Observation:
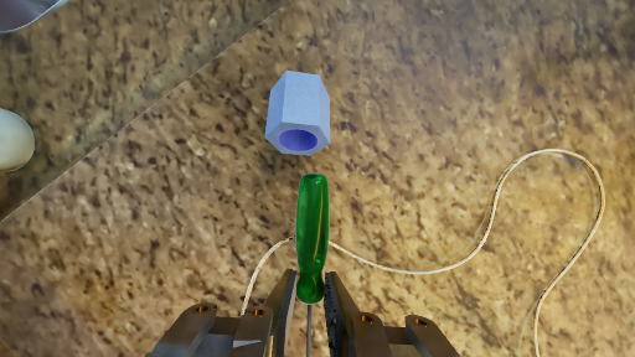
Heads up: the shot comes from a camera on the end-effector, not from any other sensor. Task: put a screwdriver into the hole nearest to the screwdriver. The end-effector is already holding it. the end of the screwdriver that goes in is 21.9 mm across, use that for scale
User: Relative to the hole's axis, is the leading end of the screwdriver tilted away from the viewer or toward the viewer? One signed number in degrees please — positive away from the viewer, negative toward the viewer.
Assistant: -27.4
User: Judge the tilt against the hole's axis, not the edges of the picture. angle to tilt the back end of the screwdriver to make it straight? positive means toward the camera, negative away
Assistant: +27.4°
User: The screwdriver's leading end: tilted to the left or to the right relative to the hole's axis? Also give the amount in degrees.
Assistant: left, 0.2°
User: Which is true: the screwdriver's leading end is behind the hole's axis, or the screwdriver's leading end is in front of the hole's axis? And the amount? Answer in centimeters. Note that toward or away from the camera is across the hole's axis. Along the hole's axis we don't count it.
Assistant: behind, 1.6 cm
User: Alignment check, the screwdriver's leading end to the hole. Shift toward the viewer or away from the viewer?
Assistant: toward
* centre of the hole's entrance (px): (298, 141)
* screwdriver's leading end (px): (314, 173)
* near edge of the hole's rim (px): (297, 129)
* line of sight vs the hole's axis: 57.3°
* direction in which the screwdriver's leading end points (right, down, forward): [0.03, -1.00, -0.08]
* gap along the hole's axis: 1.4 cm
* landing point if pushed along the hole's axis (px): (314, 154)
